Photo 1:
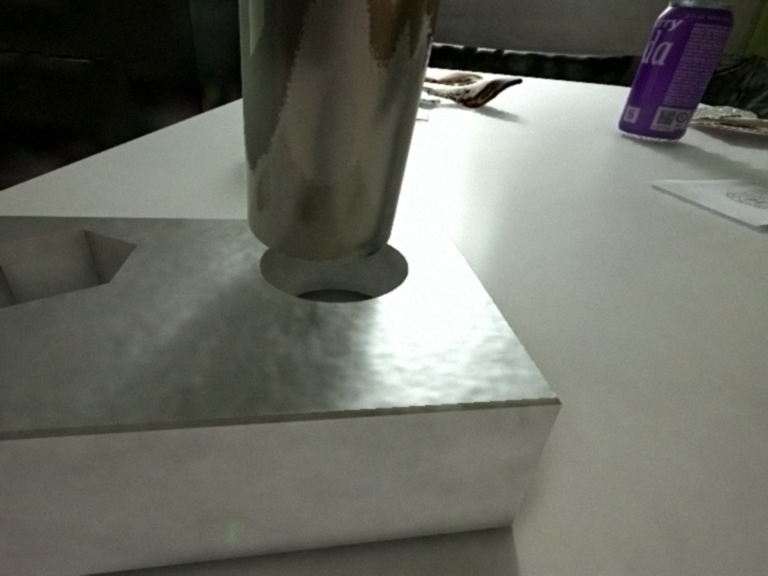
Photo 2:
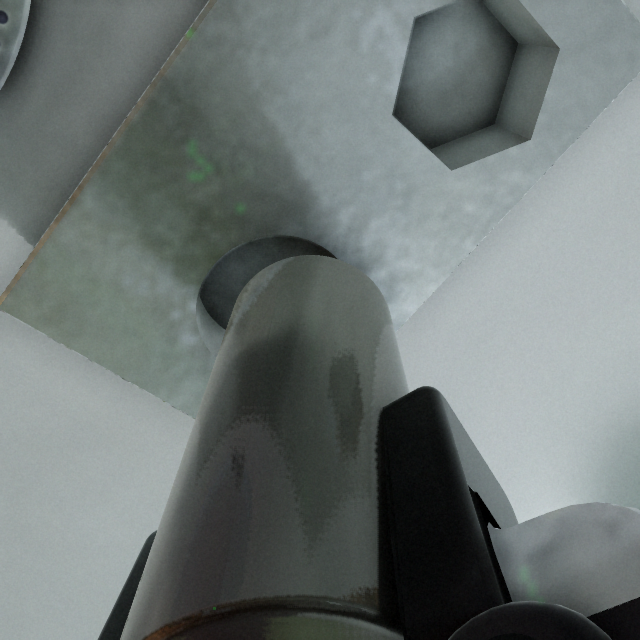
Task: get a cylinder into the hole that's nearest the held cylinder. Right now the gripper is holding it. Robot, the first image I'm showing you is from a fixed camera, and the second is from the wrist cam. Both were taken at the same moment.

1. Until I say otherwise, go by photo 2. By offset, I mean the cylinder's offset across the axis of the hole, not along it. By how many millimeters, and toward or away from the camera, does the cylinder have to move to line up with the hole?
2.4 mm toward the camera.

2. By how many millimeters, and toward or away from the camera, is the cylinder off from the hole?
2.4 mm away from the camera.

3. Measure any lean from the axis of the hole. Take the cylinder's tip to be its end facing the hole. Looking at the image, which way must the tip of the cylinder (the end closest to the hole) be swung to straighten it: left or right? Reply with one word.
left

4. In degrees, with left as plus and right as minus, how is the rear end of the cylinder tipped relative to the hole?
+8.8°

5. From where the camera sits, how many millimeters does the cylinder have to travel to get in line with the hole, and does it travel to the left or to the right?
5.6 mm, to the left

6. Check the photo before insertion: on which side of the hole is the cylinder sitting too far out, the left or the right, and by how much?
The right, 5.6 mm

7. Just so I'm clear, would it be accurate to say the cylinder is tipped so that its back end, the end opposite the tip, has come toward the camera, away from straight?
Yes
